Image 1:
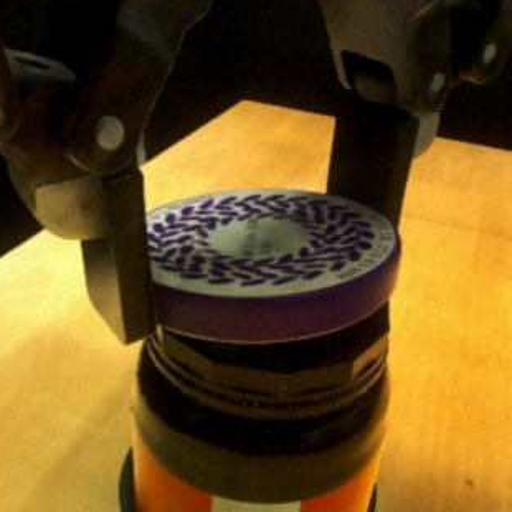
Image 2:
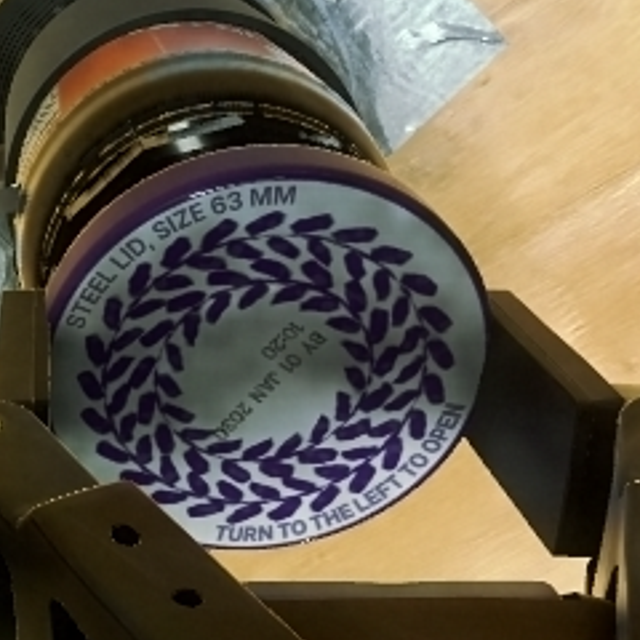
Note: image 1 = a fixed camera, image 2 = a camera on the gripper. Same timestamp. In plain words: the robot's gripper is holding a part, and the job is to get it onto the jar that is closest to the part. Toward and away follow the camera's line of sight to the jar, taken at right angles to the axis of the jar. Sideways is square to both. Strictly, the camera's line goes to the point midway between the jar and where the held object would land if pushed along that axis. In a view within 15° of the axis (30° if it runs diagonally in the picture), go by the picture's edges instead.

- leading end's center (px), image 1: (260, 270)
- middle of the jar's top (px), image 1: (271, 292)
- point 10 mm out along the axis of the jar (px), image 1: (275, 257)
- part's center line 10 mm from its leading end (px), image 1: (258, 232)
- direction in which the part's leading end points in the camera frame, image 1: [0.02, 0.88, 0.48]
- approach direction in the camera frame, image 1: [-0.08, 0.82, 0.56]
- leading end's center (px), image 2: (251, 342)
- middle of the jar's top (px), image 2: (234, 310)
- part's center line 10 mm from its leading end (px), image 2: (265, 380)
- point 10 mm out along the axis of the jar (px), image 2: (246, 337)
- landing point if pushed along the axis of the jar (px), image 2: (245, 328)
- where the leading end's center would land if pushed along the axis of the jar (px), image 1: (258, 289)

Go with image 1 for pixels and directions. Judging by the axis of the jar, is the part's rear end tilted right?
no

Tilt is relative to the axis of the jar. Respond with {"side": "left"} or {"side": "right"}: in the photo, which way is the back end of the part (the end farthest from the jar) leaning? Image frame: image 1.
{"side": "left"}

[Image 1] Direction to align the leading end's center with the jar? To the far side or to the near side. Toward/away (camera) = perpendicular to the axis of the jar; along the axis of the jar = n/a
near side

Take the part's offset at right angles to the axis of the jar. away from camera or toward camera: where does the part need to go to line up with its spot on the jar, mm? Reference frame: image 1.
toward camera, 1 mm

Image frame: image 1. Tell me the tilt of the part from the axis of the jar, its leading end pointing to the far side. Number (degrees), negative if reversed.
-5

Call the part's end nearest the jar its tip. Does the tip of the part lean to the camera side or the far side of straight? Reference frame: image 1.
It leans to the camera side, by 5°.
